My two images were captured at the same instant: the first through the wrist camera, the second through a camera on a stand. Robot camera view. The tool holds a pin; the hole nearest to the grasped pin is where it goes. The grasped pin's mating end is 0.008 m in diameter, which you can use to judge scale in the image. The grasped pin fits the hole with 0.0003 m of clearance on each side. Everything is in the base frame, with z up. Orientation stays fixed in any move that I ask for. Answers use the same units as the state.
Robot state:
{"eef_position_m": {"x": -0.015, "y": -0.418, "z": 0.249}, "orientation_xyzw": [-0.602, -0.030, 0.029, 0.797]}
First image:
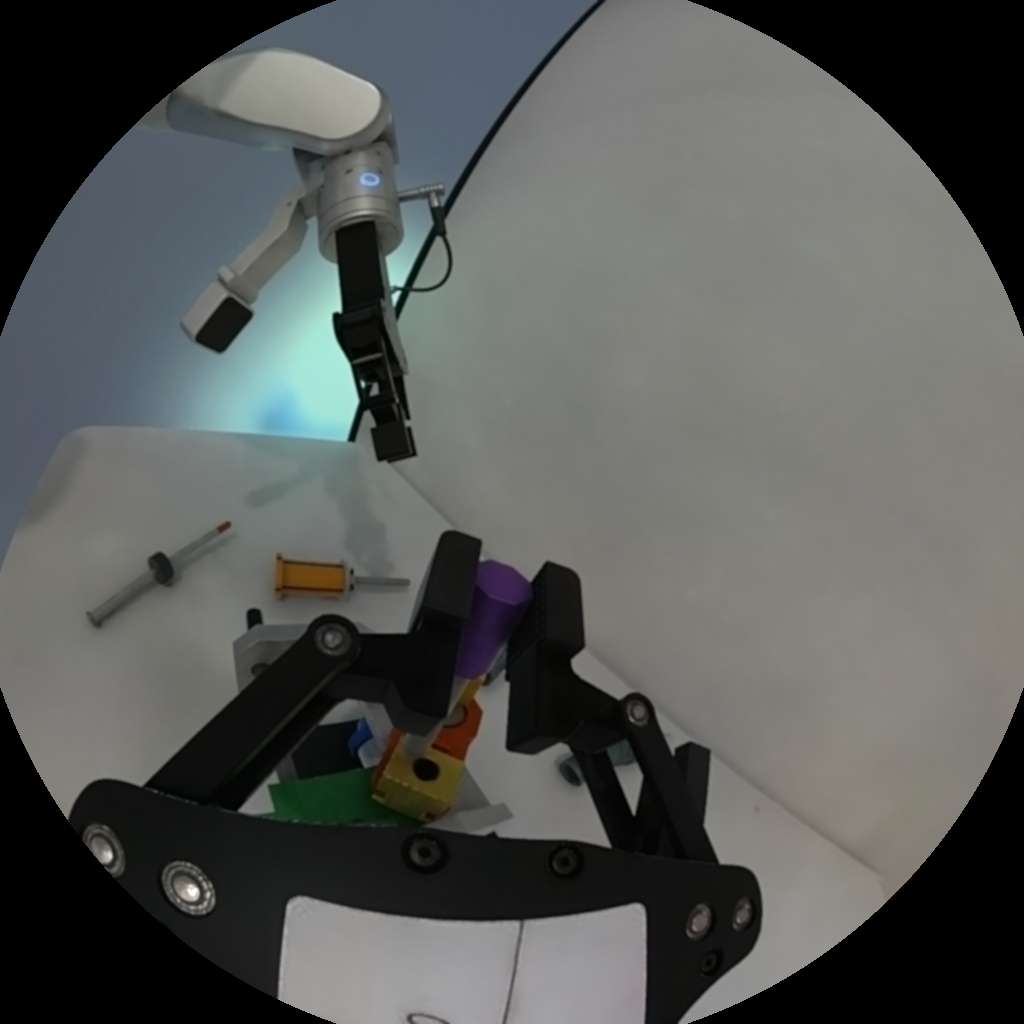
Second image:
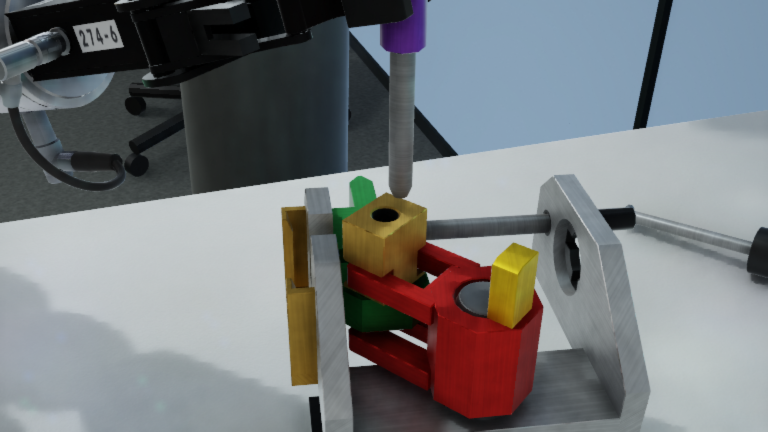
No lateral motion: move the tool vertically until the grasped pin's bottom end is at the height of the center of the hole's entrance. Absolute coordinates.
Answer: {"x": -0.015, "y": -0.418, "z": 0.244}
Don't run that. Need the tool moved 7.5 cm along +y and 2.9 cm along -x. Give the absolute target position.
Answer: {"x": -0.044, "y": -0.343, "z": 0.249}
